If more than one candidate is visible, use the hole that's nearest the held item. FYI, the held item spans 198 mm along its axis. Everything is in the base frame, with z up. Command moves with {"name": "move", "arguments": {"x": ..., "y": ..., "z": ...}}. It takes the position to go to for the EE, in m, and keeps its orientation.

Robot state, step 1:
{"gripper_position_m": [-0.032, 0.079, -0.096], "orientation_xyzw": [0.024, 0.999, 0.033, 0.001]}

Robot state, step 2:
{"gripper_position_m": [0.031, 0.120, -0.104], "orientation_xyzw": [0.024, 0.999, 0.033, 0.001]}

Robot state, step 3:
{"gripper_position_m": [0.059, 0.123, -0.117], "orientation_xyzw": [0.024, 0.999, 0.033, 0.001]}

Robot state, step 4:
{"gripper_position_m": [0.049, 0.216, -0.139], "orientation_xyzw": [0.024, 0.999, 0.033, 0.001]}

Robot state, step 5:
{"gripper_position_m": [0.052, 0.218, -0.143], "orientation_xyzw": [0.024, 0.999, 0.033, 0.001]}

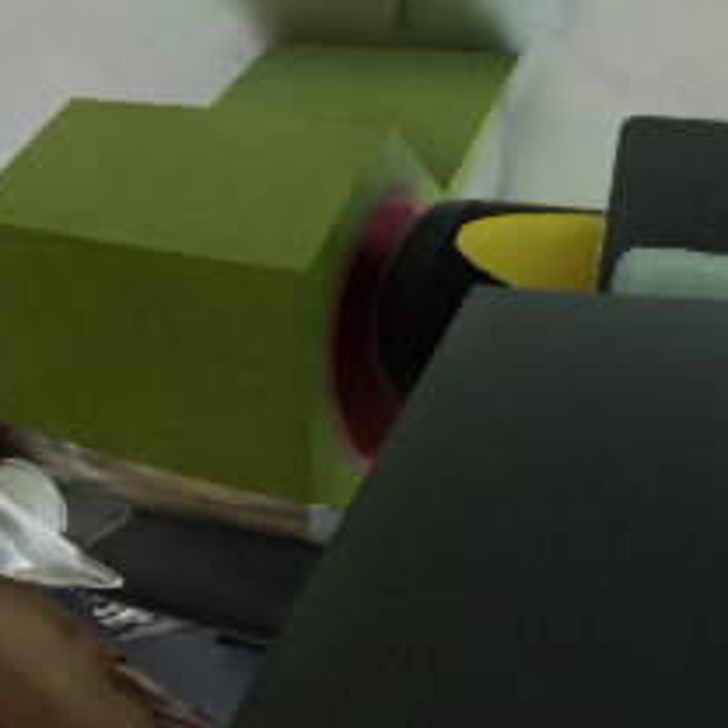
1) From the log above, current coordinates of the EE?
[0.052, 0.218, -0.143]

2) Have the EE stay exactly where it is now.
{"name": "move", "arguments": {"x": 0.052, "y": 0.218, "z": -0.143}}
